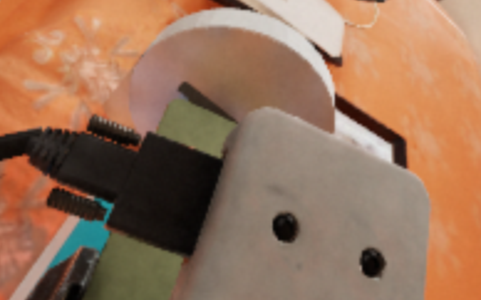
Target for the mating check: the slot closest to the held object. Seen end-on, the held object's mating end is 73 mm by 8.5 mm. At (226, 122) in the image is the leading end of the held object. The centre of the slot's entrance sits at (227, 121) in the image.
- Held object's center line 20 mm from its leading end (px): (218, 149)
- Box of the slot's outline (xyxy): [175, 80, 276, 158]
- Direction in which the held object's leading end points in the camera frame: [0.24, -0.73, 0.65]
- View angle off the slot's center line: 41°
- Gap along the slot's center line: 5.7 mm
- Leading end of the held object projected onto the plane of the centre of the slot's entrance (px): (228, 116)
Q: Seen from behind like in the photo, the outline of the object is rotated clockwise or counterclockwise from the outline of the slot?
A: counterclockwise
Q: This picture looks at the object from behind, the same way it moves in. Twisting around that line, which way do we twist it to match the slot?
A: Clockwise.
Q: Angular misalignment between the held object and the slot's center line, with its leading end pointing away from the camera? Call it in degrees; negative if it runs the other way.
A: -11
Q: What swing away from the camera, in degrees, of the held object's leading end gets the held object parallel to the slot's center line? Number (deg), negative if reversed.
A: +11
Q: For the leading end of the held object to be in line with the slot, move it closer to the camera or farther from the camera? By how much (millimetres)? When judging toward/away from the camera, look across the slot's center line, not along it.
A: Farther, 3.9 mm
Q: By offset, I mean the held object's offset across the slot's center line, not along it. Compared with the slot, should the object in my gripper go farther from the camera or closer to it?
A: It should go farther from the camera.
